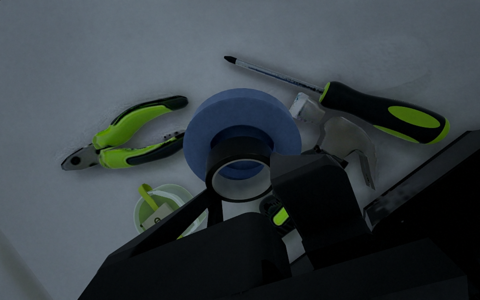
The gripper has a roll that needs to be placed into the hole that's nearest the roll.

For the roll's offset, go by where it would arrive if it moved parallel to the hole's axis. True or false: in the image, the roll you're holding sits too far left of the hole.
True

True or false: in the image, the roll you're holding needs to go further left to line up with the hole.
False

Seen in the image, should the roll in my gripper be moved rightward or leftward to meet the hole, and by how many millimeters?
Rightward, 1.3 mm

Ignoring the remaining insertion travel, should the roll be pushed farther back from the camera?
No.

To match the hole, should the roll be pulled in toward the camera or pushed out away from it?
Pulled in

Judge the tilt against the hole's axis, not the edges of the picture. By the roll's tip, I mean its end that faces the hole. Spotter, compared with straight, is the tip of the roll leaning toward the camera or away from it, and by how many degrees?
Toward the camera, 4.1°

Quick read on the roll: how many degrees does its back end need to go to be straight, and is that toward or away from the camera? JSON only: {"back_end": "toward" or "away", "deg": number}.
{"back_end": "toward", "deg": 4.1}

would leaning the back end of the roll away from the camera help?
no

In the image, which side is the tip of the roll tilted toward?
Left
